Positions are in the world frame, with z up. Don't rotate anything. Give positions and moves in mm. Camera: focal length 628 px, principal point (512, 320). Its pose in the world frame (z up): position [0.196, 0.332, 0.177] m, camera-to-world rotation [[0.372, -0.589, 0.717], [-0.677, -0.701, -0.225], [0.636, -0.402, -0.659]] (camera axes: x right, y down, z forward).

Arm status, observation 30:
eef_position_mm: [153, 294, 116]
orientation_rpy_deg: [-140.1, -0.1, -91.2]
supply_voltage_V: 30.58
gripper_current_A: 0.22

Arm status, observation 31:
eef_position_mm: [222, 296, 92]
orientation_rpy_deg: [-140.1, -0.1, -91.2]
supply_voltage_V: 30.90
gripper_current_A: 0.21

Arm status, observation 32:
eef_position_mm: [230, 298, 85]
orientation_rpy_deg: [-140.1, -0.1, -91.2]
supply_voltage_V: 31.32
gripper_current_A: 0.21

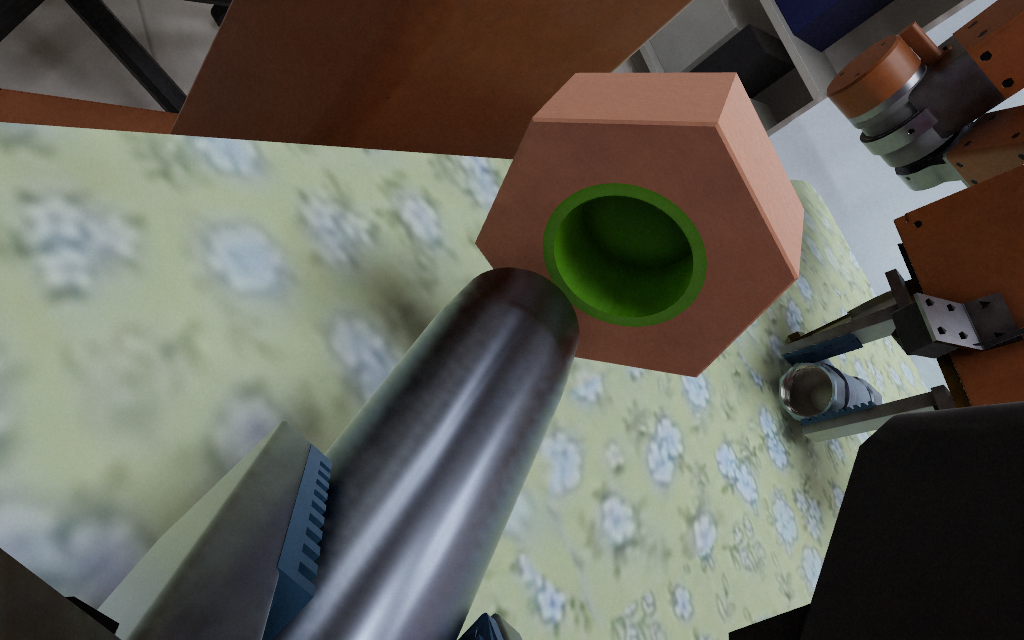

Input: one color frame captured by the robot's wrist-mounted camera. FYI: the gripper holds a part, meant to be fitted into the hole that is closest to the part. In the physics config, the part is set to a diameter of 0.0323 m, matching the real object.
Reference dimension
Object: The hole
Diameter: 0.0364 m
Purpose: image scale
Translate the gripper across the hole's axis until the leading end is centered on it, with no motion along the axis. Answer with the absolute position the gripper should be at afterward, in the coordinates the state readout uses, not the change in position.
[230, 288, 99]
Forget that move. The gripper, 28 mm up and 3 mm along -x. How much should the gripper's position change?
[-3, 0, 28]
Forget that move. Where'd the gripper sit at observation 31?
[222, 296, 92]
